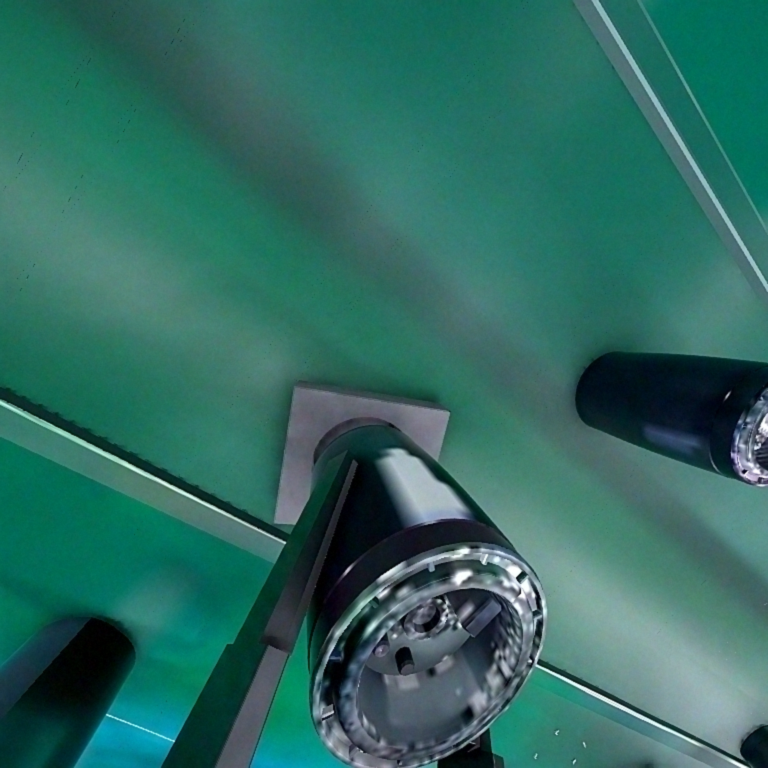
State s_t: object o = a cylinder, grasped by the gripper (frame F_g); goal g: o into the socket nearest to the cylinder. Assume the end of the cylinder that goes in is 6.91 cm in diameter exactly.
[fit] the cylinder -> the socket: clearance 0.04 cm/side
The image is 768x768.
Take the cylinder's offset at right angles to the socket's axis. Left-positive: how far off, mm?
-3 mm
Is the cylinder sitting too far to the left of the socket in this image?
No
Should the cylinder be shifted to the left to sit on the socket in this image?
Yes
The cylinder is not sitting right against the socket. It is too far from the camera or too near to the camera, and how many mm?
Too near to the camera, by 3 mm.
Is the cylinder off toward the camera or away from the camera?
toward the camera
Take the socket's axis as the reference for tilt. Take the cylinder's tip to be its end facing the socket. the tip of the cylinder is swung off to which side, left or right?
left
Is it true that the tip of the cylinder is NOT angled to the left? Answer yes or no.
no
